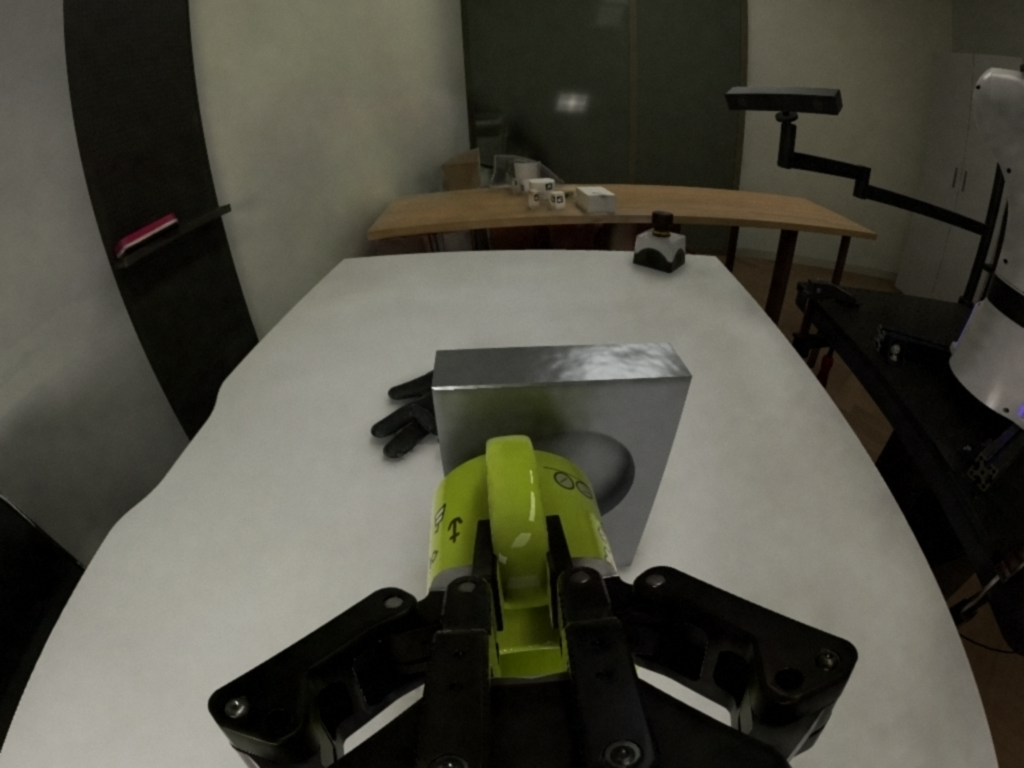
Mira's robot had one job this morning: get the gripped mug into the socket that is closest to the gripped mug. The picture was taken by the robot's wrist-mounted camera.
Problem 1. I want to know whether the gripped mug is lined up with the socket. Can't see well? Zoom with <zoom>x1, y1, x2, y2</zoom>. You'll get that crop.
<zoom>290, 290, 720, 720</zoom>
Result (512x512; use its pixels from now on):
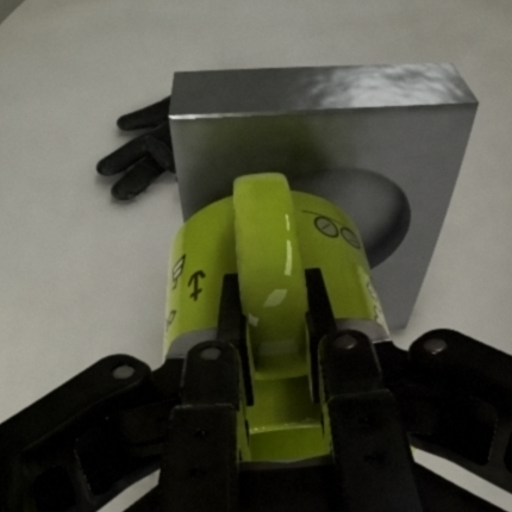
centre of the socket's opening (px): [323, 233]
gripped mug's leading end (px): [266, 259]
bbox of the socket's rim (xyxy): [234, 166, 410, 285]
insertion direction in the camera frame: [-0.07, -0.58, 0.81]
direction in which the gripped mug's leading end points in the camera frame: [-0.08, -0.56, 0.83]
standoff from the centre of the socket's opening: 18.8 mm
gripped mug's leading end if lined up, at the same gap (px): [330, 264]
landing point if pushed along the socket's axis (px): [263, 227]
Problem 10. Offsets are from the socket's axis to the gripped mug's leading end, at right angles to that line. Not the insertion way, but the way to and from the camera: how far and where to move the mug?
10.7 mm farther from the camera
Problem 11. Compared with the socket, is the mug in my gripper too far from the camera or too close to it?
It's too close to the camera.
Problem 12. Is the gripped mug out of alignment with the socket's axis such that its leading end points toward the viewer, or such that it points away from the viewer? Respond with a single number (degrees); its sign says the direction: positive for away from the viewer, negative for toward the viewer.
1.4
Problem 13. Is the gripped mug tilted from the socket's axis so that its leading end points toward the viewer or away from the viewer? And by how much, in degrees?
away, 1.4°
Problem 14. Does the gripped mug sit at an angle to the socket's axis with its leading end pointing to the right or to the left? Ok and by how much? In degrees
left, 0.5°
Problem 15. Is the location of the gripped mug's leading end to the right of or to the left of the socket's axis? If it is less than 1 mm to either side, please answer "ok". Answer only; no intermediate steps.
left
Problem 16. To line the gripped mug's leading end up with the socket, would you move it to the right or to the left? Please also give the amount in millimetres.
right, 27.5 mm
